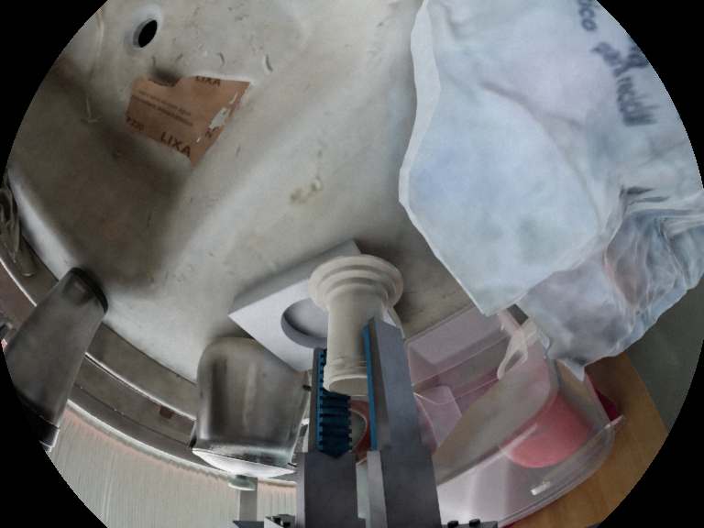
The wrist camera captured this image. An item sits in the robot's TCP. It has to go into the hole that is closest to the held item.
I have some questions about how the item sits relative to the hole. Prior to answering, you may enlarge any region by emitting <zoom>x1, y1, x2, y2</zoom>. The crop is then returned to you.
<zoom>200, 50, 620, 470</zoom>
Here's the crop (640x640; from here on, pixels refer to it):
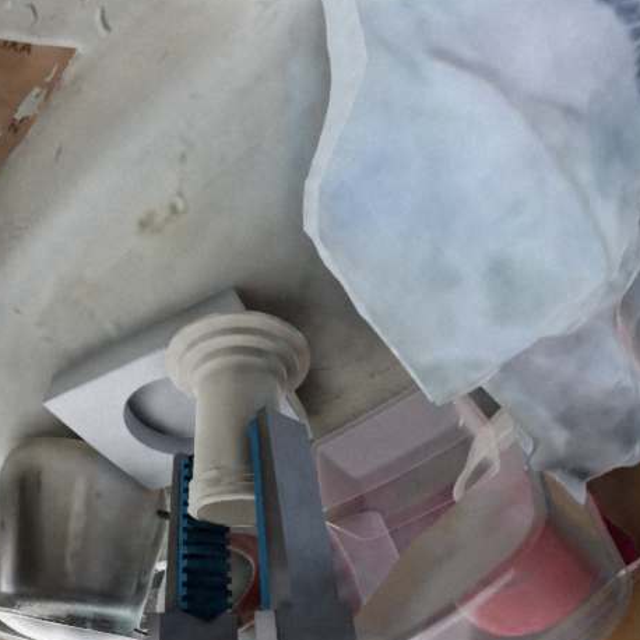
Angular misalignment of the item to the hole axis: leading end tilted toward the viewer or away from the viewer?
Toward
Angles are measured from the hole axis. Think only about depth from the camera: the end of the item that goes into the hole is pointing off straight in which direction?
Toward the camera
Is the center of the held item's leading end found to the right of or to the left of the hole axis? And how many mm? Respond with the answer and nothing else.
Right, 21.2 mm
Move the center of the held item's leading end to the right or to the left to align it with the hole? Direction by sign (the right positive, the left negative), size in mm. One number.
-21.2
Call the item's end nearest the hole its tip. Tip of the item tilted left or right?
Right
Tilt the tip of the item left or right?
Left
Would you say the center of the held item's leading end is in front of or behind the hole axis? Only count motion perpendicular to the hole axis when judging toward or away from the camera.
In front
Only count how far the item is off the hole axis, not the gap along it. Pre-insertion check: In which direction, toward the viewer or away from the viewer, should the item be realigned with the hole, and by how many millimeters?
Away from the viewer, 39.1 mm
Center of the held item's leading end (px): (237, 364)
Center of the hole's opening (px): (185, 420)
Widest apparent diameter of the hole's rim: 125 px
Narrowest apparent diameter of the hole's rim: 80 px
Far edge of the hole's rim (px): (189, 455)
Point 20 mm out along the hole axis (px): (185, 458)
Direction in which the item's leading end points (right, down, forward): [-0.01, -0.69, 0.73]
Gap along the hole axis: 7.5 mm
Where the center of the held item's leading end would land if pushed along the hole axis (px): (236, 350)
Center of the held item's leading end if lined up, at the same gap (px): (185, 434)
